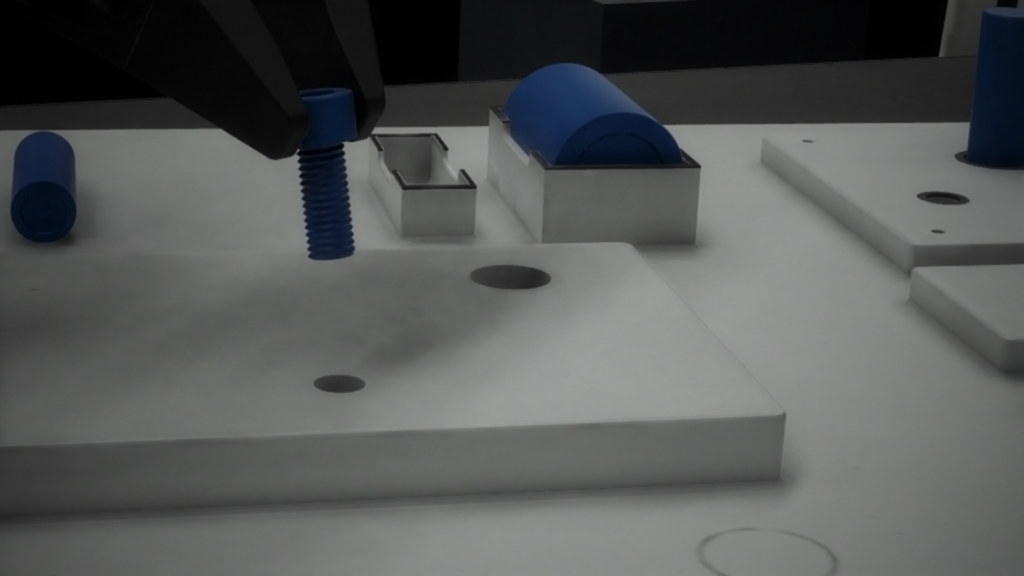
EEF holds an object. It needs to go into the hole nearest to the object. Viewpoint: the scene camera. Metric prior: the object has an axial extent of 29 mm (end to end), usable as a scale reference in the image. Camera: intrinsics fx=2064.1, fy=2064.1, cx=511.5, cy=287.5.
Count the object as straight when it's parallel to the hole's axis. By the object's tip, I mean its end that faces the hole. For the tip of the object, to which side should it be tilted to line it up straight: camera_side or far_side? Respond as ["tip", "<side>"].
["tip", "far_side"]
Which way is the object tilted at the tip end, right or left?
Right
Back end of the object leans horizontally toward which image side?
Left
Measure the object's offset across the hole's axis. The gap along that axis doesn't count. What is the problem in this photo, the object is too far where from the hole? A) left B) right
A
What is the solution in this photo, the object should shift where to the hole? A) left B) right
B
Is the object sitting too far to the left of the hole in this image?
Yes
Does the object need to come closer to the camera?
Yes.
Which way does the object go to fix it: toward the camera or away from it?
Toward the camera, 3.9 mm.
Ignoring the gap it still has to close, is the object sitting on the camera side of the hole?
No
